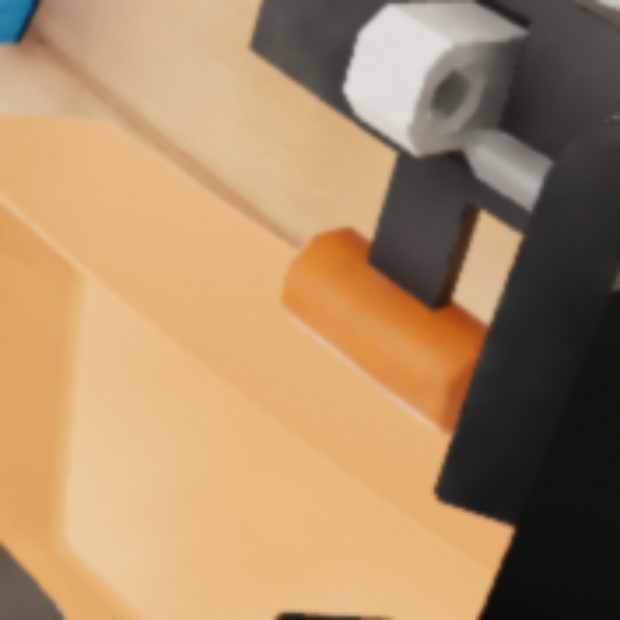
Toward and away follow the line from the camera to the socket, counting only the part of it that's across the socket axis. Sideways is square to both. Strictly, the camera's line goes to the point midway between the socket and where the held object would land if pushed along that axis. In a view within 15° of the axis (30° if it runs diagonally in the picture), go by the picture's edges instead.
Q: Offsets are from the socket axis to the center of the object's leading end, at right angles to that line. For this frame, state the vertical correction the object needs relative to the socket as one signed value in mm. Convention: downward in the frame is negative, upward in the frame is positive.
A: +3.8 mm
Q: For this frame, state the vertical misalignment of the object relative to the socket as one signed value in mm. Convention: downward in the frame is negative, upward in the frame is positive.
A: -3.8 mm
